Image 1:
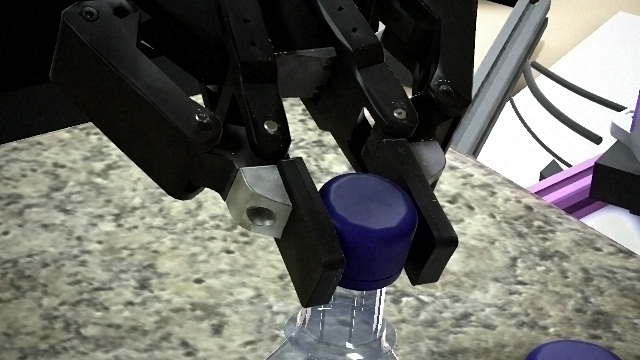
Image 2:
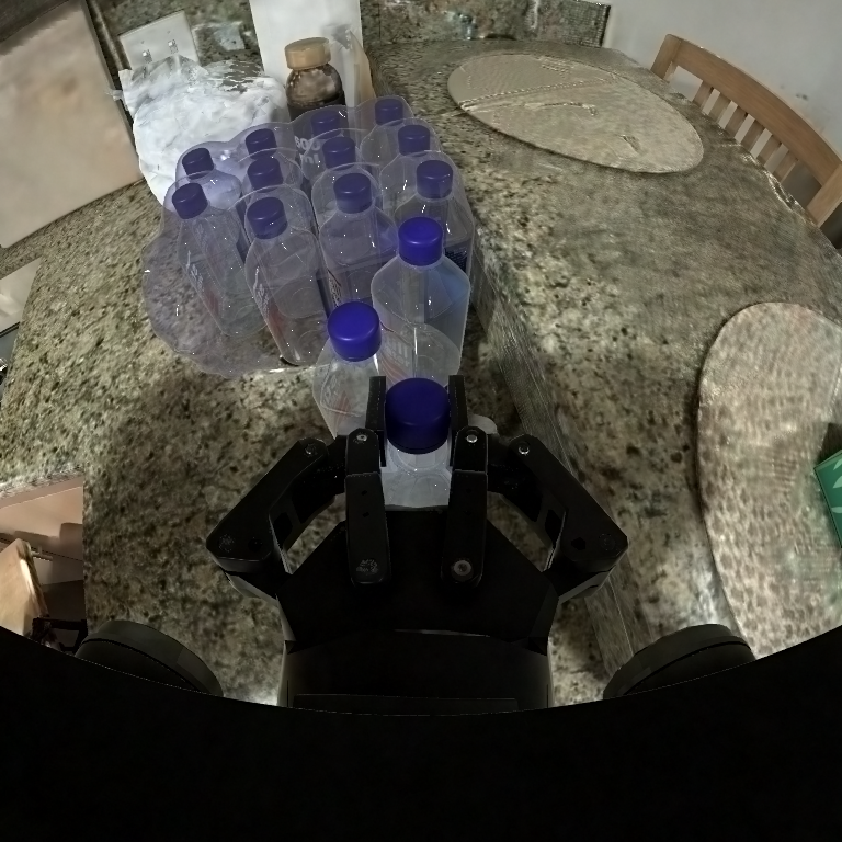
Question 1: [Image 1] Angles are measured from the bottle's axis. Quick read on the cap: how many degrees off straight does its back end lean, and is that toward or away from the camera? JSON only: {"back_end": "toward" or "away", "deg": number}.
{"back_end": "toward", "deg": 14}
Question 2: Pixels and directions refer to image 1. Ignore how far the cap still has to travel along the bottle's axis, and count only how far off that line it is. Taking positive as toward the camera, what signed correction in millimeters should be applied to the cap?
+1.4 mm
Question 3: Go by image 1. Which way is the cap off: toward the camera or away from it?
Away from the camera, 1.4 mm.
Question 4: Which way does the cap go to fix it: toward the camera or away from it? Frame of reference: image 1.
Toward the camera, 1.4 mm.
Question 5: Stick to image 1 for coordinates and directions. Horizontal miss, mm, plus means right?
1.2 mm
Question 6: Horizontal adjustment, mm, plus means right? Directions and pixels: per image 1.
-1.2 mm
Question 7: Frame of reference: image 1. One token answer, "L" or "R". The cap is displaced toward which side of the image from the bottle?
R
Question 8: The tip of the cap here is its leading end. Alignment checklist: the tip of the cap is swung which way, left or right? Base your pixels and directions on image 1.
left
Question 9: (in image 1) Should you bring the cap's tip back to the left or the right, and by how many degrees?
The right, 8°
